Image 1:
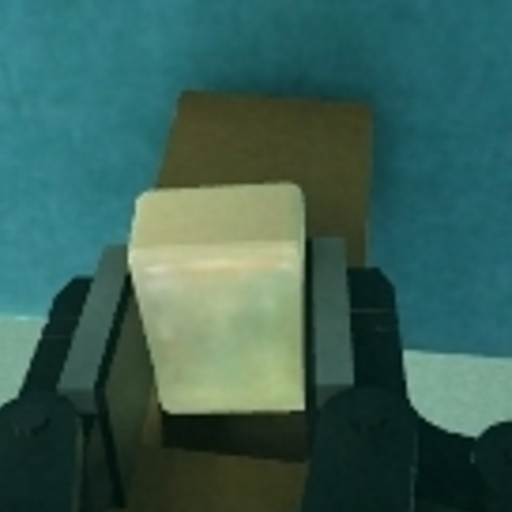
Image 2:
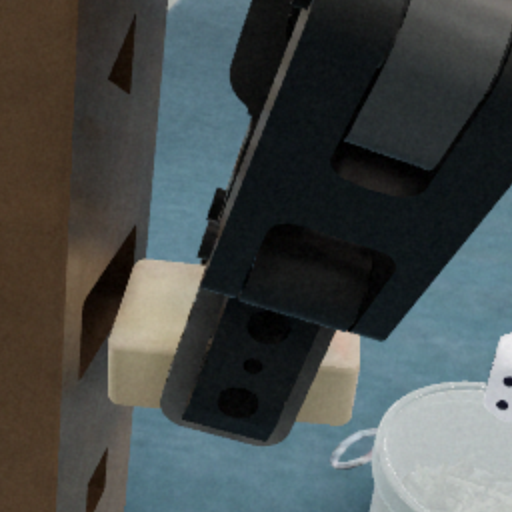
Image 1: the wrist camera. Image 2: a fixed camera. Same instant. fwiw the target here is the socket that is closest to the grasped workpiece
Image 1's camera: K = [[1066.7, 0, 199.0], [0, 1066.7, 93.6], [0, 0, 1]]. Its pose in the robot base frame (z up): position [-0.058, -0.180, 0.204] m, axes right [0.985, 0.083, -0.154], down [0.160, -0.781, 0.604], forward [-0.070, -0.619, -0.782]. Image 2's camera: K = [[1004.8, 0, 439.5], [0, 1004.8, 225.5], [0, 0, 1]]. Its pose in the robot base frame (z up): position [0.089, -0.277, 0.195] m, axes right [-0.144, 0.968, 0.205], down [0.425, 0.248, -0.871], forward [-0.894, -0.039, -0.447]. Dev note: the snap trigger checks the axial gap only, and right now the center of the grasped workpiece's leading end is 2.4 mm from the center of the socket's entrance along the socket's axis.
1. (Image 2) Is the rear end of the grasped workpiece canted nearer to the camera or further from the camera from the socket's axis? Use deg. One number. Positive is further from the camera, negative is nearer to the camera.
2
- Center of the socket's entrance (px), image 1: (228, 413)

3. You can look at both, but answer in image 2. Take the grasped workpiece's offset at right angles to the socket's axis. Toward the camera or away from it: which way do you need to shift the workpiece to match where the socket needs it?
Toward

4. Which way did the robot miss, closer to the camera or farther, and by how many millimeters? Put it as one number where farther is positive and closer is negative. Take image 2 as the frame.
+2.0 mm
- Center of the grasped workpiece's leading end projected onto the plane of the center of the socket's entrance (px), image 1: (237, 391)
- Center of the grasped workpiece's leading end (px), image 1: (237, 382)
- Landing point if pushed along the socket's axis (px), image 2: (106, 323)
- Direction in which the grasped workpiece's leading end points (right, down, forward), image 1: [0.12, 0.76, 0.63]
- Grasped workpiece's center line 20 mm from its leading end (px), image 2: (231, 337)
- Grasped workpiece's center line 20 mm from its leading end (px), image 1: (226, 310)
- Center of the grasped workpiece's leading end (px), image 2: (119, 326)
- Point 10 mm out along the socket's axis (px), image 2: (164, 309)

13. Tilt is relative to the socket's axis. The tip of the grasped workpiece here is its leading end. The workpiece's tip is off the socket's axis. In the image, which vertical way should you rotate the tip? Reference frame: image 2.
Up

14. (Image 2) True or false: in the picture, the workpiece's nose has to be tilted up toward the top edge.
True

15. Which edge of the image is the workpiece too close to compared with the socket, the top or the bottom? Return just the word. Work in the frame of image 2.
bottom

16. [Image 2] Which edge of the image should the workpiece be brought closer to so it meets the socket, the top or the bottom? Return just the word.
top
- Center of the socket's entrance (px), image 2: (109, 298)

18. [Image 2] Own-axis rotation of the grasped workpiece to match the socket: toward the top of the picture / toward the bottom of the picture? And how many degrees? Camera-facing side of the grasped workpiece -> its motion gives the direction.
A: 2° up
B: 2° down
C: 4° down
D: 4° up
D

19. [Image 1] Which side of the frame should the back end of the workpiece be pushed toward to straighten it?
Right

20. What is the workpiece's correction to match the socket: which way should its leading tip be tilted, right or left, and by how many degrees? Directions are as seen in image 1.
Left, 5 degrees
